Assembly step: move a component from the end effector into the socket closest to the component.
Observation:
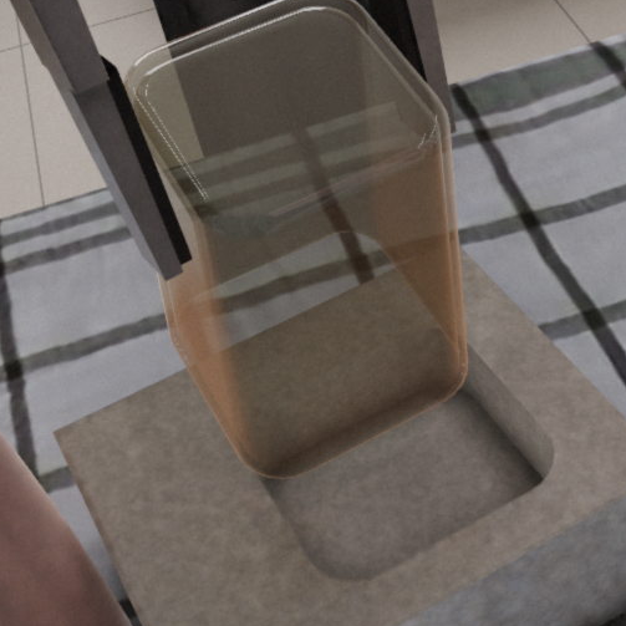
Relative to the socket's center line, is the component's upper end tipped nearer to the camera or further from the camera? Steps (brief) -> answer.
Leading end at (317, 345)
50 mm back along its center line: (300, 224)
If it were straight, that would be at (274, 196)
The difference has a component of 29.4 px nearer to the camera
At about 2.62 px/mm, that's 29.4 / 2.62 = 11.2 mm
Its upper end leans asin(11.2 / 50) = 13° that way, so its leading end points further from the camera
Answer: nearer
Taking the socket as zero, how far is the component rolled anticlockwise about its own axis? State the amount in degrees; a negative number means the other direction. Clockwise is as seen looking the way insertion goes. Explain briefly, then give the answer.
Across its leading end, its midline runs from (205, 400) to (422, 293)
Matched to the socket, that would run from (204, 399) to (423, 294)
So it's rolled about 1° anticlockwise
Answer: +1
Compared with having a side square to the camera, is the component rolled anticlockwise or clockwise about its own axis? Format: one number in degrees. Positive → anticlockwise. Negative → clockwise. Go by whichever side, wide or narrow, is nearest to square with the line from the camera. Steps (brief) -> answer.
Across its leading end, its midline runs from (205, 400) to (422, 293)
Square to the camera, that would run from (193, 363) to (438, 327)
So it's rolled about 21° anticlockwise
Answer: +21
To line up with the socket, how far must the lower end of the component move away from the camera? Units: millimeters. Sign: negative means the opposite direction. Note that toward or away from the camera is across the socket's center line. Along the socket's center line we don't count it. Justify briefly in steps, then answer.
Leading end at (317, 345), socket at (393, 443)
Gap along the axis ≈ 9.5 mm
Pushed straight in, it lands at (324, 370)
Its miss has a component of 88.2 px further from the camera
Scale that way ≈ 2.83 px/mm
Offset = 88.2 / 2.83 = 31.2 mm
Answer: -31.2
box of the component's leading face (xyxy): [153, 214, 486, 498]
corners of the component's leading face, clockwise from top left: (153, 311), (364, 214), (486, 380), (262, 498)
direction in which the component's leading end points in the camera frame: [-0.01, 0.60, 0.80]
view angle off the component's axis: 34°
